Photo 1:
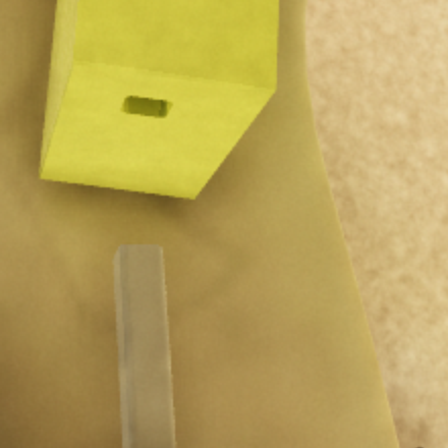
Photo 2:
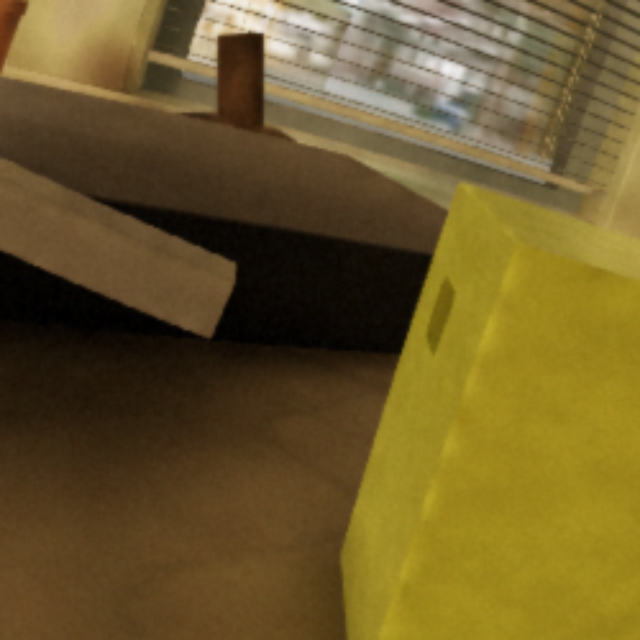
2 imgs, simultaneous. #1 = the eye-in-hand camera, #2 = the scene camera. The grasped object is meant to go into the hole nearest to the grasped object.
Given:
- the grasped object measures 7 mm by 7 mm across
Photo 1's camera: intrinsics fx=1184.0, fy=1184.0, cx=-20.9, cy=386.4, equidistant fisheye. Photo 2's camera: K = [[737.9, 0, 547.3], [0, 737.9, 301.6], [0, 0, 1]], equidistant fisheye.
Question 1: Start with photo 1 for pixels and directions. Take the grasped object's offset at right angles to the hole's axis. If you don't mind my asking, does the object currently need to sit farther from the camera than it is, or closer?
closer
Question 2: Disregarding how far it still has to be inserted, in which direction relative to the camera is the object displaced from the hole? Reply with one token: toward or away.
away
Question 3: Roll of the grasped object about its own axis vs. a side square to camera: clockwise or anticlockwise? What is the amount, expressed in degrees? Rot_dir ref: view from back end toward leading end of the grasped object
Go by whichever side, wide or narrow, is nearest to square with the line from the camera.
13.5° clockwise
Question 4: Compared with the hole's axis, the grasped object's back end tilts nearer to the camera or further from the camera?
Nearer
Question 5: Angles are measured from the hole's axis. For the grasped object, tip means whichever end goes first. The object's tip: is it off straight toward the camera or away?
Away, by 9.1°.
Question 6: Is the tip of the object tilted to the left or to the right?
The tip is tilted to the left.
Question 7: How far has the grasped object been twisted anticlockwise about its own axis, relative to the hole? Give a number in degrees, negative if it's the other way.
-2.0
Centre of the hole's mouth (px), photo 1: (146, 107)
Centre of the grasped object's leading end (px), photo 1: (137, 253)
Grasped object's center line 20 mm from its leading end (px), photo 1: (144, 374)
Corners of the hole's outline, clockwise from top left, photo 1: (126, 94), (174, 101), (165, 118), (119, 112)
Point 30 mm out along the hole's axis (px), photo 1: (131, 288)
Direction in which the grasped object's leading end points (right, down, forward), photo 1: [-0.01, -0.95, 0.30]
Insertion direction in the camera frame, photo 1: [0.11, -0.98, 0.13]
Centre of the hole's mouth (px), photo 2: (439, 314)
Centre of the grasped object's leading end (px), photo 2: (222, 300)
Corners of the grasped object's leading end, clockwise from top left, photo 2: (236, 260), (234, 284), (208, 342), (212, 315)
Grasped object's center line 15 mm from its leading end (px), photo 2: (93, 245)
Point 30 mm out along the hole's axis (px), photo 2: (172, 241)
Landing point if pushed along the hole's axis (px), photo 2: (429, 354)
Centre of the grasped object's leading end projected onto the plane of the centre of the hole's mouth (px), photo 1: (148, 117)
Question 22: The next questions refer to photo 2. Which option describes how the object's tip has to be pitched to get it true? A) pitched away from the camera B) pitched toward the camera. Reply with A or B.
B
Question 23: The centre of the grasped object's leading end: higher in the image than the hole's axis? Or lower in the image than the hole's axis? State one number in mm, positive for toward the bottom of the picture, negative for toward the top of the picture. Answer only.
+4.5
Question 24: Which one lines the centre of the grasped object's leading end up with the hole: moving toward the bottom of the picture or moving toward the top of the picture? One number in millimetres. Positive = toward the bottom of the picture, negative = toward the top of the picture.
-4.5
